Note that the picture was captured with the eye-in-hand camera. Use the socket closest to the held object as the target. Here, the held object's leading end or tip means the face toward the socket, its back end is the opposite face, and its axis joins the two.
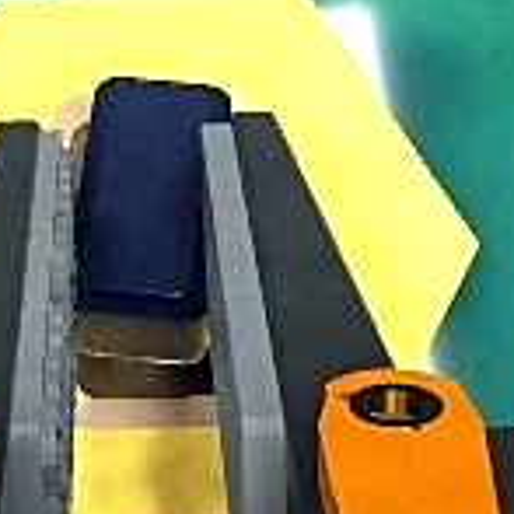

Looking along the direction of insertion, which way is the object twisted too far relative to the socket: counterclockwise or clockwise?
clockwise
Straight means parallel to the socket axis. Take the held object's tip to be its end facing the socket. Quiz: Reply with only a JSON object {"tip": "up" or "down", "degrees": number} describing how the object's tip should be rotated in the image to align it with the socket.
{"tip": "up", "degrees": 14.4}
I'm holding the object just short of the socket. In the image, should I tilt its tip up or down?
Up
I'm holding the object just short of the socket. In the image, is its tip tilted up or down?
Down
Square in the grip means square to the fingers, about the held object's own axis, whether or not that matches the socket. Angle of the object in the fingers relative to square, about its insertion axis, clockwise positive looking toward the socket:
+9.3°
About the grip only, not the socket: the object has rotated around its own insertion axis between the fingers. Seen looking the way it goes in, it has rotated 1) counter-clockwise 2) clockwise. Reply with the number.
2
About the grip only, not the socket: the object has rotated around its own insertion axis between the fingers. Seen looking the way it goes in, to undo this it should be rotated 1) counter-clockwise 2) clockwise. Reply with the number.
1
